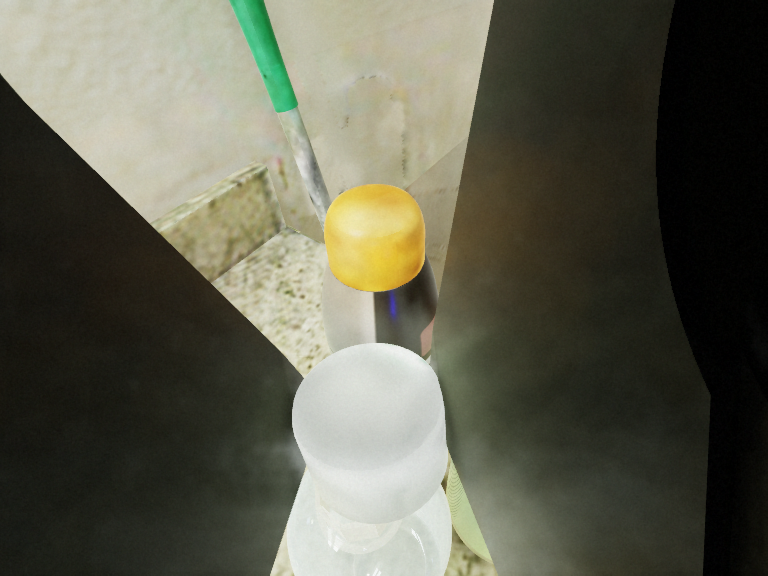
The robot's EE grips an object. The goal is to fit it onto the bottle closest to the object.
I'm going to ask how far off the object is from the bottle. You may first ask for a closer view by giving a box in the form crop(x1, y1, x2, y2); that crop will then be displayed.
crop(170, 276, 470, 576)
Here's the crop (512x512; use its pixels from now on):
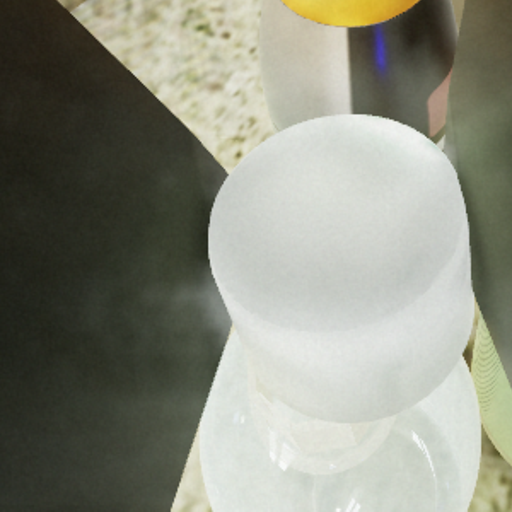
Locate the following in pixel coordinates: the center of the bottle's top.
(313, 353)
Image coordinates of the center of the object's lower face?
(356, 298)
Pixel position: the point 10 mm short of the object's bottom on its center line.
(345, 252)
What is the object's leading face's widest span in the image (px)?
238
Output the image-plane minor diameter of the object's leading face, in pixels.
217
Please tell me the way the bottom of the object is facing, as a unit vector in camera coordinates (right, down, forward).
[0.12, 0.78, 0.61]
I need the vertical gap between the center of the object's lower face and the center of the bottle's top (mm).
33
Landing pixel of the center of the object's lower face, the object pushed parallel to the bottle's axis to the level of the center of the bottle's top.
(372, 373)
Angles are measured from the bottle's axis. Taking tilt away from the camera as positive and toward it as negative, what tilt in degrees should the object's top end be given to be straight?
-11°
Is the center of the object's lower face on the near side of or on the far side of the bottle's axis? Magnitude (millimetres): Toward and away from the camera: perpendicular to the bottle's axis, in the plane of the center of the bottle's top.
6 mm to the near side
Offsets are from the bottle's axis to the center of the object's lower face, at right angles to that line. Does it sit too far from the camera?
No.
